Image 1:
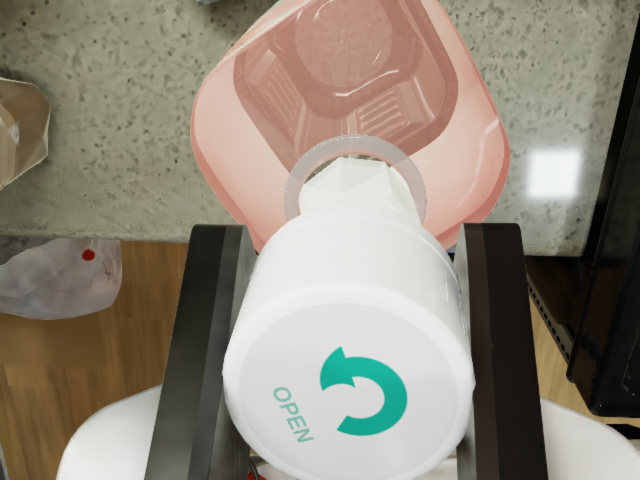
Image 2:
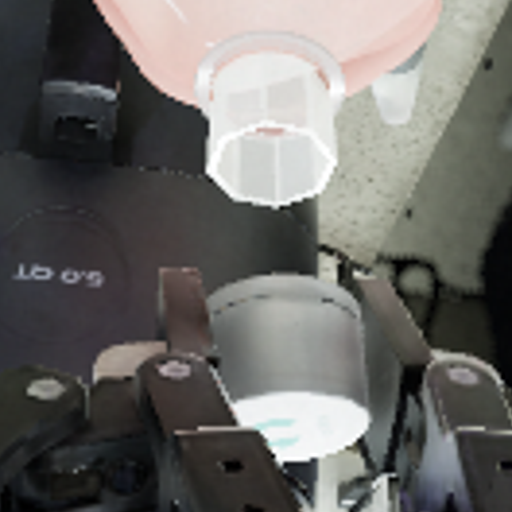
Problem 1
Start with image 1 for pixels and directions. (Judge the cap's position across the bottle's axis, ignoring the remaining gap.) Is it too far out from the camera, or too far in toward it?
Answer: Too far in toward the camera, 7 mm.

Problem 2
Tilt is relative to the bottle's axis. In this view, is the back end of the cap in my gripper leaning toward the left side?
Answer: Yes

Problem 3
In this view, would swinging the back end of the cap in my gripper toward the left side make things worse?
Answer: Yes

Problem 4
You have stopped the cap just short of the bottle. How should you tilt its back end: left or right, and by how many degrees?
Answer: Right, 4°

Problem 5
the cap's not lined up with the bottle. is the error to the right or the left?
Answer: to the left

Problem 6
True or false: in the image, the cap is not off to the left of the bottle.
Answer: False
